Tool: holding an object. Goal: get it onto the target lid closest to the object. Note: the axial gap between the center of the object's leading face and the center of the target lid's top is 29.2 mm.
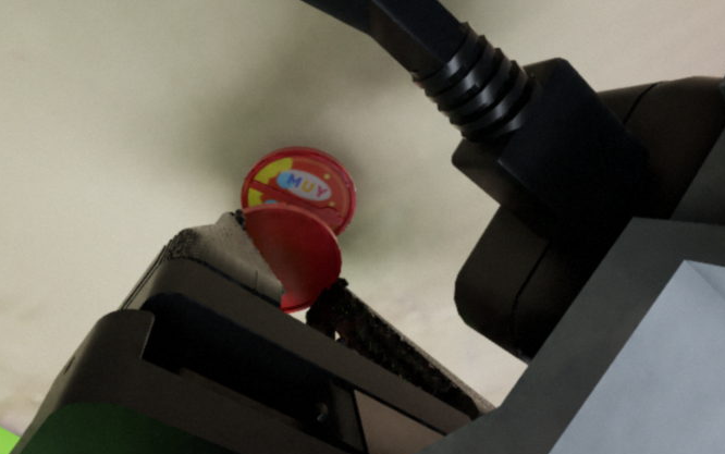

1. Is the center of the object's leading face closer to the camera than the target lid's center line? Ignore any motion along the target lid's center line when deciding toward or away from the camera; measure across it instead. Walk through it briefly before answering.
Leading end at (274, 259), target lid at (297, 204)
Gap along the axis ≈ 29.2 mm
Pushed straight on, it lands at (280, 215)
Its miss has a component of 13.4 px farther from the camera
Scale that way ≈ 1.9 px/mm
Offset = 13.4 / 1.9 = 7.1 mm
=> no
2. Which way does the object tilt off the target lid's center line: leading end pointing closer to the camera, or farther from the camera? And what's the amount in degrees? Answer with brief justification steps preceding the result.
Leading end at (274, 259)
10 mm back along its center line: (274, 275)
If it were straight, that would be at (272, 277)
The difference has a component of 1.4 px closer to the camera
At about 2.01 px/mm, that's 1.4 / 2.01 = 0.7 mm
Its back end leans asin(0.7 / 10) = 4° that way, so its leading end points farther from the camera
=> 4 deg farther
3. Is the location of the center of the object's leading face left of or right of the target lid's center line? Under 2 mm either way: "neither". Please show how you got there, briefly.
Leading end at (274, 259), target lid at (297, 204)
Gap along the axis ≈ 29.2 mm
Pushed straight on, it lands at (280, 215)
Its miss has a component of 15.4 px left
Scale that way ≈ 2.29 px/mm
Offset = 15.4 / 2.29 = 6.7 mm
=> left
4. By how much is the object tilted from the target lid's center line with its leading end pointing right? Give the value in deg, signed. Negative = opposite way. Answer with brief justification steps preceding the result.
Leading end at (274, 259)
10 mm back along its center line: (274, 275)
If it were straight, that would be at (272, 277)
The difference has a component of 1.5 px right
At about 2.75 px/mm, that's 1.5 / 2.75 = 0.5 mm
Its back end leans asin(0.5 / 10) = 3° that way, so its leading end points left
=> -3
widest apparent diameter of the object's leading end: 130 px
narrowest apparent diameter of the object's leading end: 104 px
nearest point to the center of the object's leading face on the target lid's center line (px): (294, 246)
